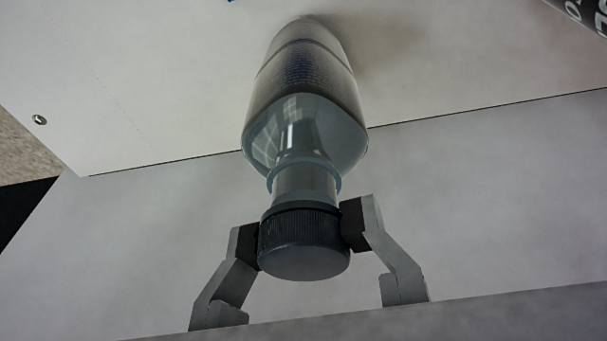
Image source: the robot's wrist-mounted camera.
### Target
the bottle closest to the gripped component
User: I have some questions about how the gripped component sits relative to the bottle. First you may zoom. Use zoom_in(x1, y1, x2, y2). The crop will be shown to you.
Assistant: zoom_in(240, 140, 370, 270)
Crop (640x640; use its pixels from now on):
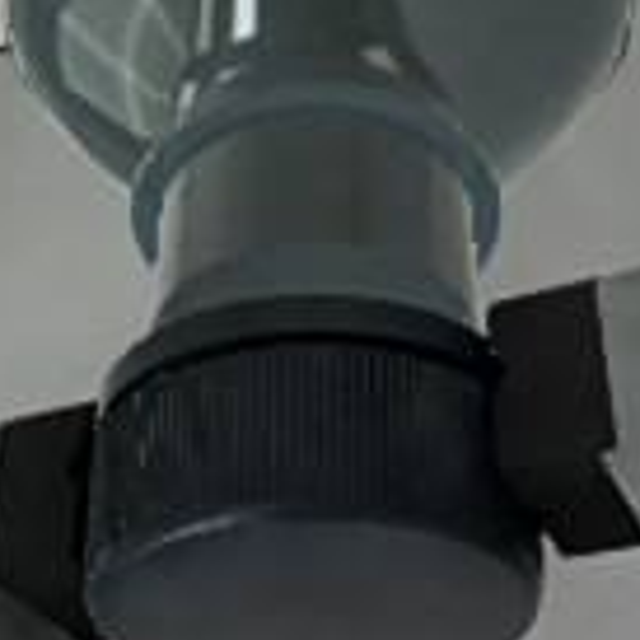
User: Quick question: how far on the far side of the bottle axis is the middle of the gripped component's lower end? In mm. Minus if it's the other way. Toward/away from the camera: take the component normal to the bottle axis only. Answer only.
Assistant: -5.1
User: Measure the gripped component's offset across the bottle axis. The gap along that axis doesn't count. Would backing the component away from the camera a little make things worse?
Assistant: No
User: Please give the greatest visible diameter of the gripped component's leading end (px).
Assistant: 434 px
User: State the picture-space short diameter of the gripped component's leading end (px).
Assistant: 220 px
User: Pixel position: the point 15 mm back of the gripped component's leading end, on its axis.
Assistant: [315, 573]
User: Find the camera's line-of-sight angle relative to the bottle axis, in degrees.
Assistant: 53°
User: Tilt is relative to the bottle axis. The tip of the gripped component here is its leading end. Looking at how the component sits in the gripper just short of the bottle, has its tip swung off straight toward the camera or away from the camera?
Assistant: Its tip has swung 4° toward the camera.
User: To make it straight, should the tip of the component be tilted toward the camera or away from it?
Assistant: The tip should be tilted 4° away from the camera.
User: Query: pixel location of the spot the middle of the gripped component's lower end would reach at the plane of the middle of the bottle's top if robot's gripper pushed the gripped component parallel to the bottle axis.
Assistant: [315, 319]
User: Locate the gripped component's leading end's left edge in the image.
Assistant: [99, 416]
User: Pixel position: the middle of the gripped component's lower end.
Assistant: [315, 416]
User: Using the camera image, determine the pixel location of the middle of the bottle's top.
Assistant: [315, 351]
